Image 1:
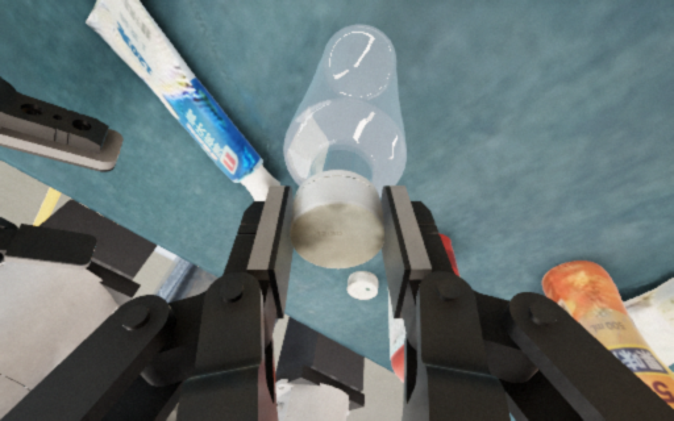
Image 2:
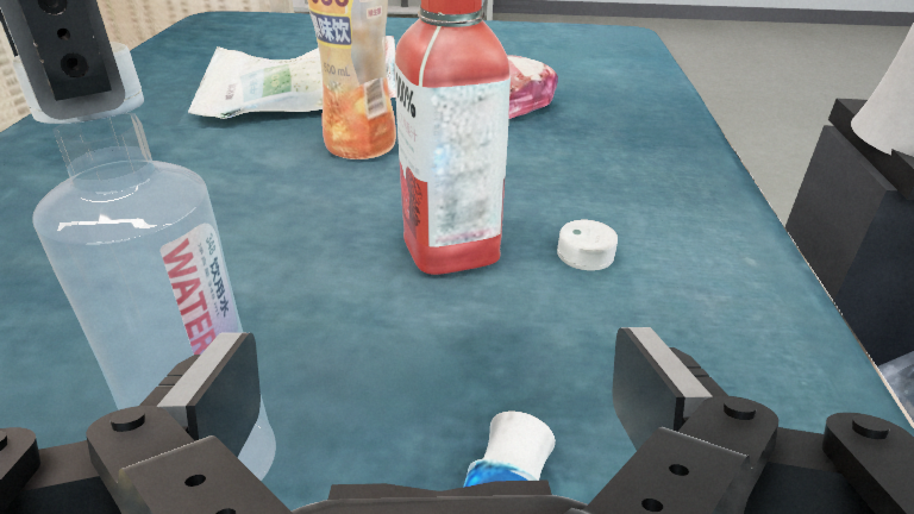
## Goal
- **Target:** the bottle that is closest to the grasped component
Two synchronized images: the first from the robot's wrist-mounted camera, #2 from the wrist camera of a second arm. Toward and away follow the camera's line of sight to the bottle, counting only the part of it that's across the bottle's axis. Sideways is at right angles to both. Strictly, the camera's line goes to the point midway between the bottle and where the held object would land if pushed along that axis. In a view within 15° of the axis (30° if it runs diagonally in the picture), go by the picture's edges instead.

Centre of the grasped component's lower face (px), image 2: [90, 108]
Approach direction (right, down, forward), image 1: [0.11, -0.65, 0.76]
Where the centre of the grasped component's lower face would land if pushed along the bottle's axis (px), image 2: [96, 126]
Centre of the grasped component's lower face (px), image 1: [337, 205]
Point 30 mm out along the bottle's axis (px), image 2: [65, 30]
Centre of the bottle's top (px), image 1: [338, 195]
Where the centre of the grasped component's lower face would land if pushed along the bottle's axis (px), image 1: [338, 195]
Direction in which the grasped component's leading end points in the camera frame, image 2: [0.04, 0.87, 0.49]
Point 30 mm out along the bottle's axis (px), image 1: [327, 254]

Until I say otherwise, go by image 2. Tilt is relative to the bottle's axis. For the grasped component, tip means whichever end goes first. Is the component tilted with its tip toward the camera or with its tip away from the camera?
It's tilted 7° with its tip toward the camera.
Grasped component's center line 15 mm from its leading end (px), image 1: [337, 234]
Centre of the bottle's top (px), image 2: [97, 126]
